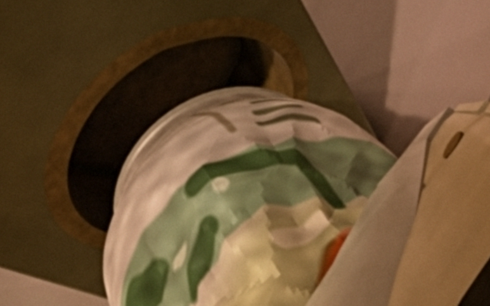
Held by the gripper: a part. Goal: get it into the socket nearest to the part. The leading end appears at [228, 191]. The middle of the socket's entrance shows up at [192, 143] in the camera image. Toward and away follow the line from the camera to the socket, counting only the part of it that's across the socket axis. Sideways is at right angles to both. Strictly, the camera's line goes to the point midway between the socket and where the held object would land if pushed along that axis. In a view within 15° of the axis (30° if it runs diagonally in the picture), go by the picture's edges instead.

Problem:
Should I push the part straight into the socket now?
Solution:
No. Swing the part's back end 3° to the right and 20° away from the viewer, pivoting on its leading end. Then guide it straight in.
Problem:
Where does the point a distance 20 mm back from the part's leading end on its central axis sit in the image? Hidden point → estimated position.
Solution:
[259, 239]
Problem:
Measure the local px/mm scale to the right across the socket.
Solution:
3.8
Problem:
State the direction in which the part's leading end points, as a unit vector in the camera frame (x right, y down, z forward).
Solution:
[-0.37, -0.39, 0.84]
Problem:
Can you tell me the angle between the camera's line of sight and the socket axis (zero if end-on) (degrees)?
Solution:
52°
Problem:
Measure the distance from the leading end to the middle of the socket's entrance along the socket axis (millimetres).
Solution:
19 mm
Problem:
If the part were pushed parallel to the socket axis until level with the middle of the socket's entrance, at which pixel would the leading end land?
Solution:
[190, 143]
